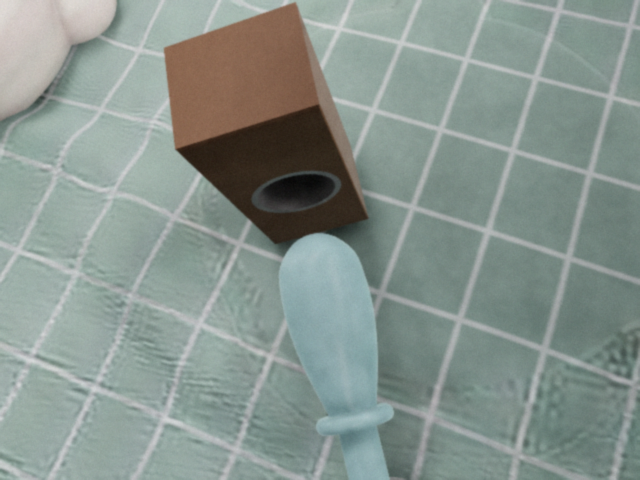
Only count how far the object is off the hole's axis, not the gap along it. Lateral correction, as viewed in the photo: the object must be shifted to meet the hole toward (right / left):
Left
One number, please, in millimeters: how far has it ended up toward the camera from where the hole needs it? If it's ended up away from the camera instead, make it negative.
+17 mm
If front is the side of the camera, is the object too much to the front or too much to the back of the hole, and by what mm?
Too much to the front, 17 mm.
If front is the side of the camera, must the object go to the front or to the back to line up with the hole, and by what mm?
To the back, 17 mm.
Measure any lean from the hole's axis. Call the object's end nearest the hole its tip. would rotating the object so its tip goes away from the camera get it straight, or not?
yes
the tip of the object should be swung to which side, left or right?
right
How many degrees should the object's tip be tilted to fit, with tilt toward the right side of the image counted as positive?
2°
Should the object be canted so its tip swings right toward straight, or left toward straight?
Right
